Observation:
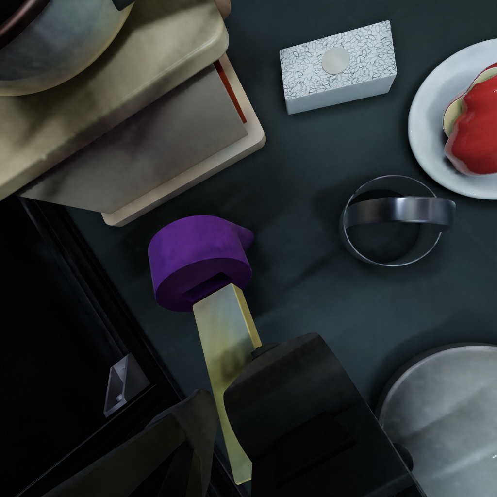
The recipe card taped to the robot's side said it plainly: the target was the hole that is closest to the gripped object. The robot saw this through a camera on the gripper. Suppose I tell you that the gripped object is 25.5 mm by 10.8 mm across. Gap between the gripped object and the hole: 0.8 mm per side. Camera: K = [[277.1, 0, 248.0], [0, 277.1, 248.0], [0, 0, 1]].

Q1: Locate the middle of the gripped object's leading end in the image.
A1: [216, 296]
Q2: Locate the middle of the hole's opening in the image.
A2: [206, 287]
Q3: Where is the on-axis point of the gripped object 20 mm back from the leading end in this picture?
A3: [227, 331]
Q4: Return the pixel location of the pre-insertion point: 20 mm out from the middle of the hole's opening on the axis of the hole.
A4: [215, 322]
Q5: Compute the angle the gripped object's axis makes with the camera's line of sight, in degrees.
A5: 63
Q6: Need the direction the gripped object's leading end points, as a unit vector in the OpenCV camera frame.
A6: [-0.33, -0.76, 0.56]
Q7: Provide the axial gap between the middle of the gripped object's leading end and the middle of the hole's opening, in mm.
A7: 5.3
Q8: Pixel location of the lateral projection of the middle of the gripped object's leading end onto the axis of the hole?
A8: [208, 296]
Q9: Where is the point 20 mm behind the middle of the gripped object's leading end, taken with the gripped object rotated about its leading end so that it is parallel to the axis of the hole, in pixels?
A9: [227, 331]
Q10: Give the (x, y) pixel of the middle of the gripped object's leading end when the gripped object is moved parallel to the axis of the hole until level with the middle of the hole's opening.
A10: [214, 288]
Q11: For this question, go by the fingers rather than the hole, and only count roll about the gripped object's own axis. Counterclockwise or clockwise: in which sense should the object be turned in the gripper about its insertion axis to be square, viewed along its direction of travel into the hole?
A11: Clockwise
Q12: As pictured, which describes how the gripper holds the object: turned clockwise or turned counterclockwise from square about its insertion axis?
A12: It's held turned counterclockwise from square.
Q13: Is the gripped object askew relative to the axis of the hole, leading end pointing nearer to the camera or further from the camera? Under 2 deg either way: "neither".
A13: neither
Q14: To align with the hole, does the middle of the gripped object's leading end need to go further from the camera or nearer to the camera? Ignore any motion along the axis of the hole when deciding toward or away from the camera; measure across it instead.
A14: nearer
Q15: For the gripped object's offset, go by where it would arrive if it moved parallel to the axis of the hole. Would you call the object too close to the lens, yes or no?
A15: No
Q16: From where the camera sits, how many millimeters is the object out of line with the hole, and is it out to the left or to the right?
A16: 4.2 mm, to the right
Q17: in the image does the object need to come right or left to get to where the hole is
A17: left
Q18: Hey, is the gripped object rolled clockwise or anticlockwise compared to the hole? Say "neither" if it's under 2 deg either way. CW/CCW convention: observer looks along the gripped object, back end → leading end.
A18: neither
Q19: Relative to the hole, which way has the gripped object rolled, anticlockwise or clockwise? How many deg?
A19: 0 deg
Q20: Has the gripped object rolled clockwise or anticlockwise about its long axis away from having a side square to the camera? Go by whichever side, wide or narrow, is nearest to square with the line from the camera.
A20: anticlockwise
